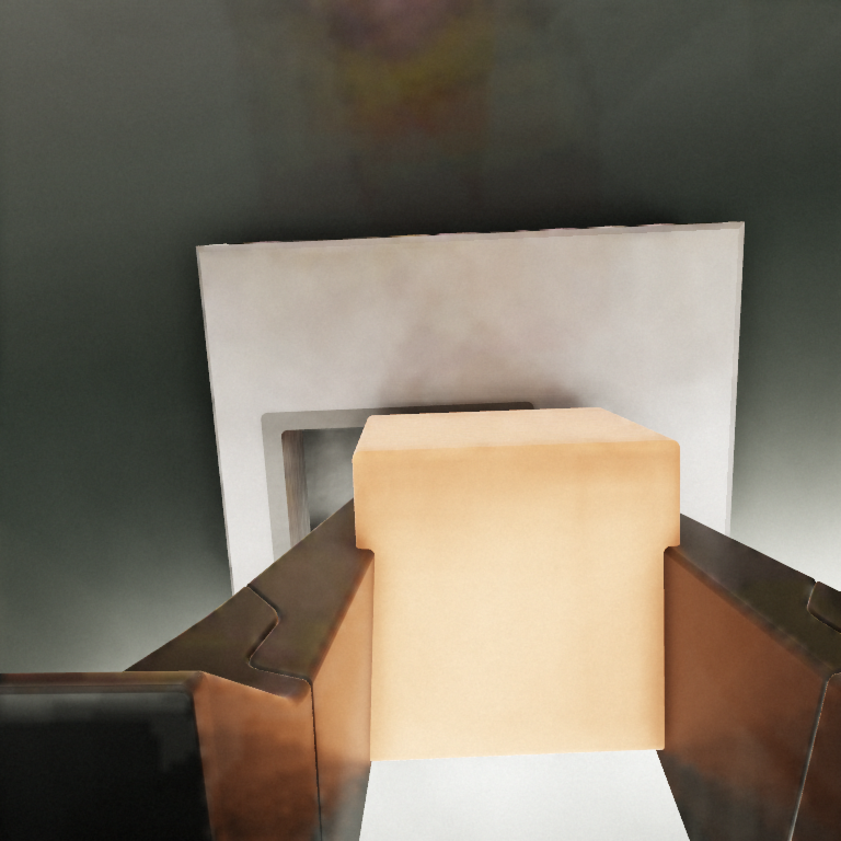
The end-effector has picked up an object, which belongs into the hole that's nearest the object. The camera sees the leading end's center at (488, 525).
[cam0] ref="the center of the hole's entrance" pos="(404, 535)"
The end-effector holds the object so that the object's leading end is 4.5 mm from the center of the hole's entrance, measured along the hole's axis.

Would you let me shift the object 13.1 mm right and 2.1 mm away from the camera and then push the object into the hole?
No. That move goes the wrong way. Swing the object's tail end 6° away from the camera, pivoting on its leading end. Shift the object 13.1 mm left and 2.1 mm away from the camera. Then slide it straight in.

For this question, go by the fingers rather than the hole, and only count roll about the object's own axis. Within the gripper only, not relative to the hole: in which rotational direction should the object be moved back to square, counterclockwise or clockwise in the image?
Clockwise

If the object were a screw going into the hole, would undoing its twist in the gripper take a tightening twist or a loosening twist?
It would take a tightening twist of 2 degrees.
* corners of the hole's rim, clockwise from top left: (280, 430), (516, 420), (519, 633), (298, 642)
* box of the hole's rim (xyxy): [280, 420, 519, 642]
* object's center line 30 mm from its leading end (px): (515, 590)
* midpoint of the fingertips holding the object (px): (483, 527)
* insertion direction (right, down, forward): [0.00, -0.23, 0.97]
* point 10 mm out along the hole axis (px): (402, 560)
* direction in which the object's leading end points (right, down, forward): [-0.02, -0.12, 0.99]
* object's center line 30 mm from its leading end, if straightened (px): (510, 618)
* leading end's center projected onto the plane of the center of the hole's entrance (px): (486, 515)
